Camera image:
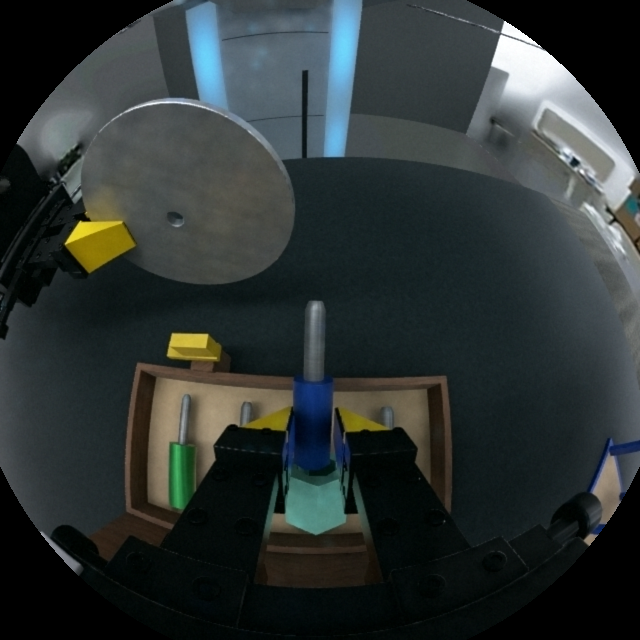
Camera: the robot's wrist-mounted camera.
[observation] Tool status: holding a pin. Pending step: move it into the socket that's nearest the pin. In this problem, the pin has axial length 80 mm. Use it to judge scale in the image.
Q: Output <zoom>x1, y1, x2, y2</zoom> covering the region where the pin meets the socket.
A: <zoom>230, 350, 400, 520</zoom>
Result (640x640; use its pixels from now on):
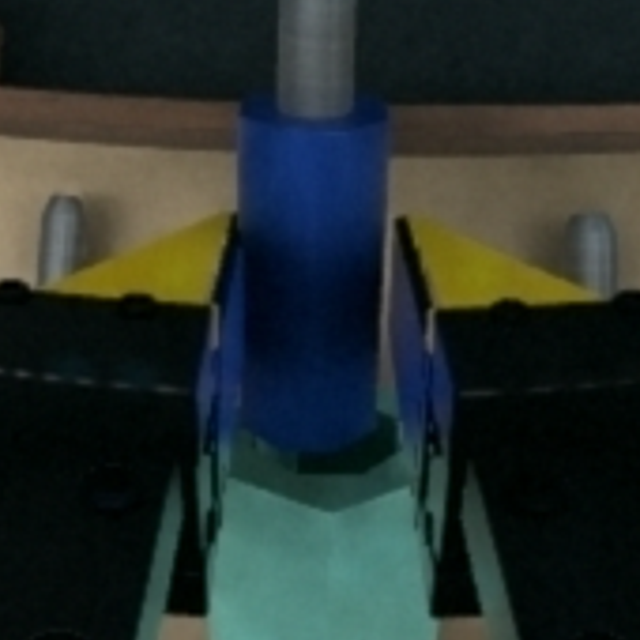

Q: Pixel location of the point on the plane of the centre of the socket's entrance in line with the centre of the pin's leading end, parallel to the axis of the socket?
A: (307, 431)

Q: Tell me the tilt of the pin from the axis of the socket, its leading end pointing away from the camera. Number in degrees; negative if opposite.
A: 3

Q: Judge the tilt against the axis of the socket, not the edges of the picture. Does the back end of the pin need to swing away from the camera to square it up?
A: Yes

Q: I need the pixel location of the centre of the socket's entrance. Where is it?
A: (327, 434)

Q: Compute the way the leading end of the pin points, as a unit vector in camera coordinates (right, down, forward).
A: [-0.03, 1.00, 0.04]

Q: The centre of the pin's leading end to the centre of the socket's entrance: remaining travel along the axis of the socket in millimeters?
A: 3 mm

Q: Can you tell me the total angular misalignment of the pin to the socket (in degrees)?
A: 3 deg
